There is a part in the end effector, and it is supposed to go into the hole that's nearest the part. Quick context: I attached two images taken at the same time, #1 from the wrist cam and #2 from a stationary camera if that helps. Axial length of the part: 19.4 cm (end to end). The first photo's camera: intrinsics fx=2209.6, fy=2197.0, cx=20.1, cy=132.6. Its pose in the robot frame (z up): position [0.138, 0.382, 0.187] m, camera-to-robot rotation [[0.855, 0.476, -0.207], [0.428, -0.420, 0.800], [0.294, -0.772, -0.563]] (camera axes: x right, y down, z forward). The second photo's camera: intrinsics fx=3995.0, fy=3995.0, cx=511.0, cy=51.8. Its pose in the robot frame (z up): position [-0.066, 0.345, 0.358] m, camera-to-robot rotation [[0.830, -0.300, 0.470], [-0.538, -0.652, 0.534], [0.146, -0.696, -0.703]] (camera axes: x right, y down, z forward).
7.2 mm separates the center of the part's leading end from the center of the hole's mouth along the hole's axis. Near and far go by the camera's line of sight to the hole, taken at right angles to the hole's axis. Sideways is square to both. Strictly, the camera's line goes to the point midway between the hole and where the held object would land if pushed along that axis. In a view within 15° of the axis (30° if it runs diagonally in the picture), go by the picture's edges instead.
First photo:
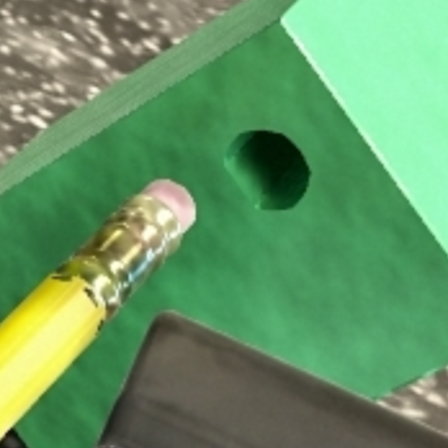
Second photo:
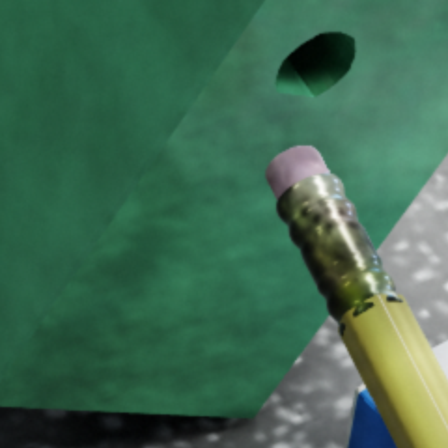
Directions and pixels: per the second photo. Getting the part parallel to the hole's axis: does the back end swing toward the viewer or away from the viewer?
Toward
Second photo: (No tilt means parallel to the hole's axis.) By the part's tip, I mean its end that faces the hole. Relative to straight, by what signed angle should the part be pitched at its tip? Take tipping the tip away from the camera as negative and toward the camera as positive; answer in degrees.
-7°
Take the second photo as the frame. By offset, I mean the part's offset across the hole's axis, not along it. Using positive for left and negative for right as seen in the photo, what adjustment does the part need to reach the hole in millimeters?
-7.9 mm
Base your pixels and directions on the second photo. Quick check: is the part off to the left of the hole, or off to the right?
It's off to the left.
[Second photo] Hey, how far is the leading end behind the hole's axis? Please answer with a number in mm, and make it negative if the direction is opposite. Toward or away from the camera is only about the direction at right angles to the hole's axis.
0.9
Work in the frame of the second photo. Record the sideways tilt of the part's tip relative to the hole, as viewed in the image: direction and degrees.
Right, 6°
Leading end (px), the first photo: (172, 201)
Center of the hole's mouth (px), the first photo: (266, 170)
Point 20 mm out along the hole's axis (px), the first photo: (190, 253)
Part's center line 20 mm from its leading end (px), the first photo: (73, 304)
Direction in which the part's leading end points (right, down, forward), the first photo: [0.54, -0.49, 0.68]
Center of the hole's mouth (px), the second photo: (315, 66)
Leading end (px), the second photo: (289, 160)
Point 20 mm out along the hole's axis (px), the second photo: (408, 196)
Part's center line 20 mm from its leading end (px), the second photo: (370, 314)
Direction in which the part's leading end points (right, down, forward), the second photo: [-0.44, -0.77, 0.46]
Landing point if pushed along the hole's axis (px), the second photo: (257, 113)
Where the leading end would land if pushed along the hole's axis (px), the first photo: (200, 173)
